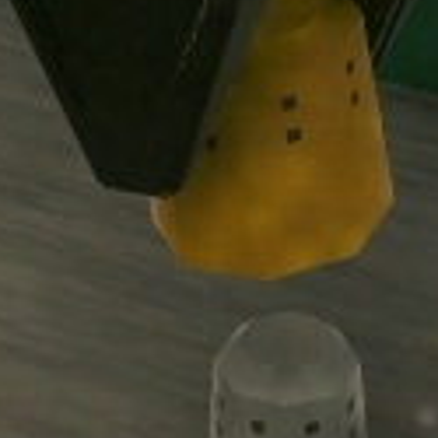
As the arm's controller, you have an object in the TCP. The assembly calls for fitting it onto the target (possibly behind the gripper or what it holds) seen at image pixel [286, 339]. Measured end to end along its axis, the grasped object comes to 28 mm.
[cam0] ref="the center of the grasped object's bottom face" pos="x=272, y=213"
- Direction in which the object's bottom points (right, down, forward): [0.14, 0.83, 0.54]
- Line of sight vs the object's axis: 56.6 degrees
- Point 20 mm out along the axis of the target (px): x=285, y=194
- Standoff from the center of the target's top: 1.8 cm
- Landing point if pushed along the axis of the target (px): x=274, y=346
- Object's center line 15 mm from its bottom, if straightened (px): x=271, y=100
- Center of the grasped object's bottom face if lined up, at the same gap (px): x=285, y=206
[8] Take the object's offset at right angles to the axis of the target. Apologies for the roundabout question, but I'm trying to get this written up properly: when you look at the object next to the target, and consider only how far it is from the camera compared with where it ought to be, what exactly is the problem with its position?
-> It's too close to the camera
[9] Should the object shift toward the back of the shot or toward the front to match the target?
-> Toward the back
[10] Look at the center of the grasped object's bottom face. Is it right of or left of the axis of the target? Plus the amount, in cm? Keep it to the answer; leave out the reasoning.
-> 0.1 cm left
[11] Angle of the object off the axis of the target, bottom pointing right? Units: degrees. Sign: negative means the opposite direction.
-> 5.7
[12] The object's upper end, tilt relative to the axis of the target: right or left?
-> Left
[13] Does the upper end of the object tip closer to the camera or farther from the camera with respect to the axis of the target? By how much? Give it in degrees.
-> 1.0 degrees farther
